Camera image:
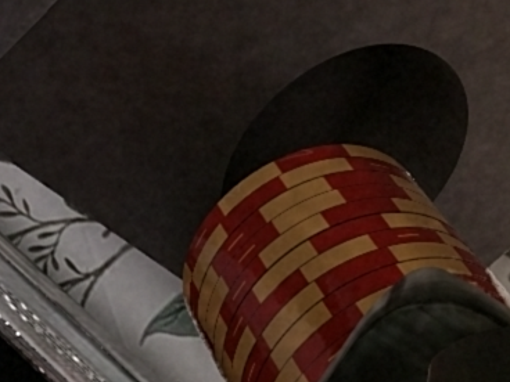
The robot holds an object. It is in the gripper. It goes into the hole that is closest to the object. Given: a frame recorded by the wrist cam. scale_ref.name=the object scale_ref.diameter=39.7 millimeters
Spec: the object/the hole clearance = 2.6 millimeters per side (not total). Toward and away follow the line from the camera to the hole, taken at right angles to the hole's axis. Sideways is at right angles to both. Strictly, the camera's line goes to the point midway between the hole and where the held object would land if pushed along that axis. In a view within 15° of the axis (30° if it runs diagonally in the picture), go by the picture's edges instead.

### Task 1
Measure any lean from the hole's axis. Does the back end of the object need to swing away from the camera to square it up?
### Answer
Yes
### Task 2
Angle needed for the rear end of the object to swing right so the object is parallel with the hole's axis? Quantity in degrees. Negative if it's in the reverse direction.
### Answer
1
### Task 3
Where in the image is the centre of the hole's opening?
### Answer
(347, 166)
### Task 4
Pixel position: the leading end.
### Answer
(304, 253)
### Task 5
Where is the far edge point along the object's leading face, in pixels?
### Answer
(358, 318)
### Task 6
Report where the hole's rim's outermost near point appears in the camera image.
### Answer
(288, 84)
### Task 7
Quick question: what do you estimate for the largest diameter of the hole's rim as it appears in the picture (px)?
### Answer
282 px
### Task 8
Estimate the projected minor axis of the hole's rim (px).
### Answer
186 px
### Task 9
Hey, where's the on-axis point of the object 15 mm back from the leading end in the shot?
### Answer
(346, 316)
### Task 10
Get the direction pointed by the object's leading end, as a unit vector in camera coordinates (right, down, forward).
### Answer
[-0.35, -0.62, 0.70]
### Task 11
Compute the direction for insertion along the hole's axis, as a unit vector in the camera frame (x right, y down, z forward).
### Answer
[-0.41, -0.64, 0.65]
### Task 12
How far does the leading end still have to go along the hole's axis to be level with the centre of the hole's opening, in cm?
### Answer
1.33 cm
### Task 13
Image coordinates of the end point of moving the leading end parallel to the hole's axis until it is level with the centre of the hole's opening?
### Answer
(266, 202)
